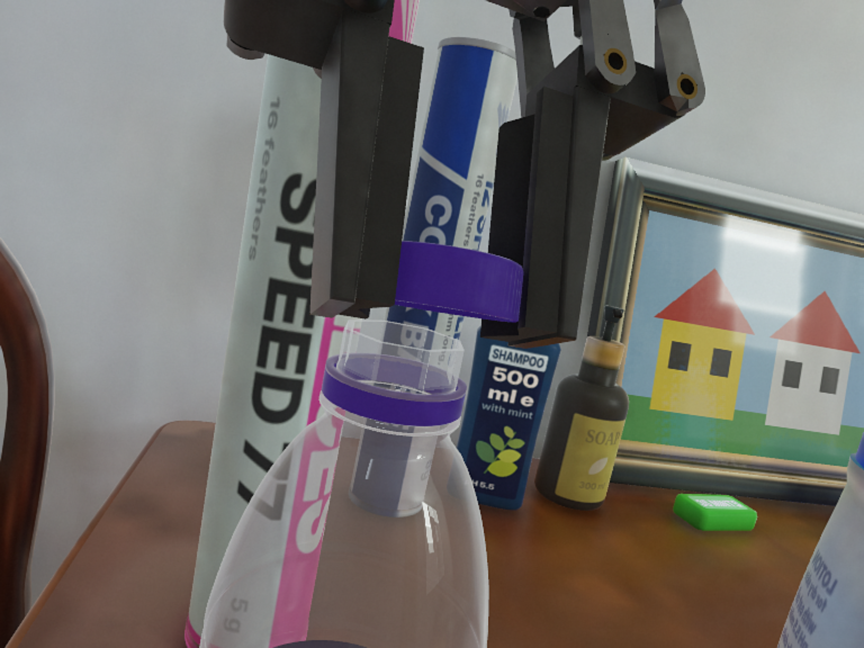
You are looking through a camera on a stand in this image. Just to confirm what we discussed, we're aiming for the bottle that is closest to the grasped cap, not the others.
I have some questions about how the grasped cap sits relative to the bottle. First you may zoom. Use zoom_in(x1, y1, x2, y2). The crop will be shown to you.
zoom_in(270, 150, 630, 510)
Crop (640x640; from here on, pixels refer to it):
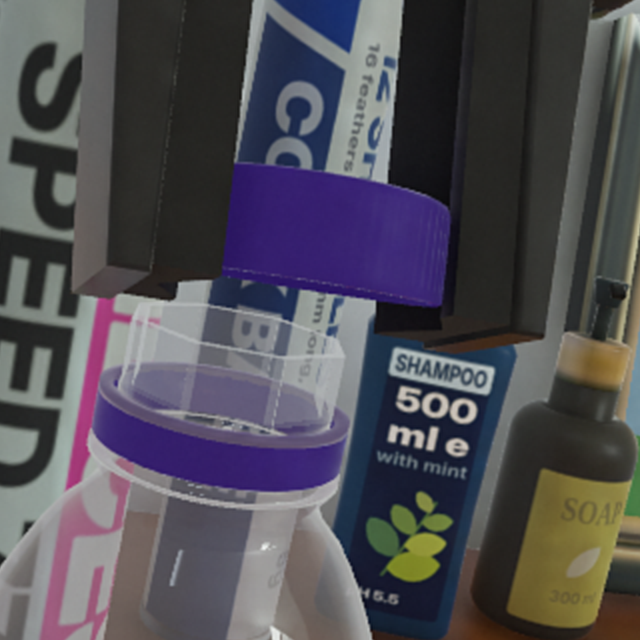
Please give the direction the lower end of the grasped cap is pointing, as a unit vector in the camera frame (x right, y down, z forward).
[-0.16, 0.99, -0.01]
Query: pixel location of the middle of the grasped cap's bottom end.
(305, 285)
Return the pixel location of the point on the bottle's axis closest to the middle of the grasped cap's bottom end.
(249, 273)
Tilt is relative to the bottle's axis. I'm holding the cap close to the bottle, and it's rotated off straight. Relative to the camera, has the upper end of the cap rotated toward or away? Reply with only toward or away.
away
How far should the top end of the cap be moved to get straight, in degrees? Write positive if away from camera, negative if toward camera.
-10°
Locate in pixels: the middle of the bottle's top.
(239, 328)
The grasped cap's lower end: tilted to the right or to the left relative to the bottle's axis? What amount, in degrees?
Right, 2°
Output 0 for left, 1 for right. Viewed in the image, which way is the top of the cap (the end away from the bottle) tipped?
0
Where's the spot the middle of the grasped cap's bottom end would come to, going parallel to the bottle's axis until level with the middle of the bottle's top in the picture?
(294, 340)
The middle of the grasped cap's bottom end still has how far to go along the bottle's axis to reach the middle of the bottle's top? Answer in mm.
6.9 mm
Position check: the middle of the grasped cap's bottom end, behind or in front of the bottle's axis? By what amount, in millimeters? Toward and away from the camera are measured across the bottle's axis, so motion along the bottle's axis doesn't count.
In front, 0.6 mm
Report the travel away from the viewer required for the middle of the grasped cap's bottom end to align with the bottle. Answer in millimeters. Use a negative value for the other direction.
0.6
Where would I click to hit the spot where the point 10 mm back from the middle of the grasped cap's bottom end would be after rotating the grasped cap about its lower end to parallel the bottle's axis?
(322, 204)
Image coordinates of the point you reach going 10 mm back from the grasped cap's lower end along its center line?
(318, 203)
